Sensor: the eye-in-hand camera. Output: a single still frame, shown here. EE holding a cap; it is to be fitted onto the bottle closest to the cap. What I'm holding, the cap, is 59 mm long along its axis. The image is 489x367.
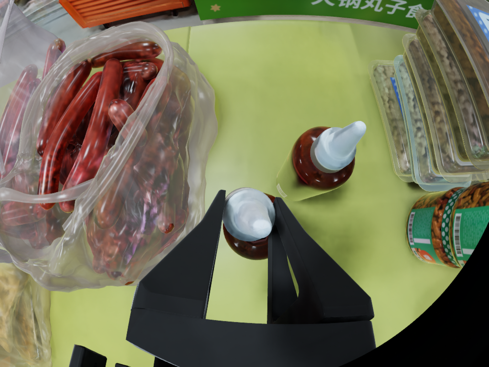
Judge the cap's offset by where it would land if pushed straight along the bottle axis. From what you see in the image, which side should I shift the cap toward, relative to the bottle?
The right

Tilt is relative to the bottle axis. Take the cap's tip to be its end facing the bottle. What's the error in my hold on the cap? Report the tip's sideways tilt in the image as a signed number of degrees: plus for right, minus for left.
-9.5°

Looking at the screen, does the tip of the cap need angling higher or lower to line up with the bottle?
Lower

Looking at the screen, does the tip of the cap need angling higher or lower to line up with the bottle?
Lower

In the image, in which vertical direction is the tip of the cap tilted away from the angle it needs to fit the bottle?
Up

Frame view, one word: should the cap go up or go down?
down

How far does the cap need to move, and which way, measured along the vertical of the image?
9.3 mm toward the bottom

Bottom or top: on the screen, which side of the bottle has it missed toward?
top
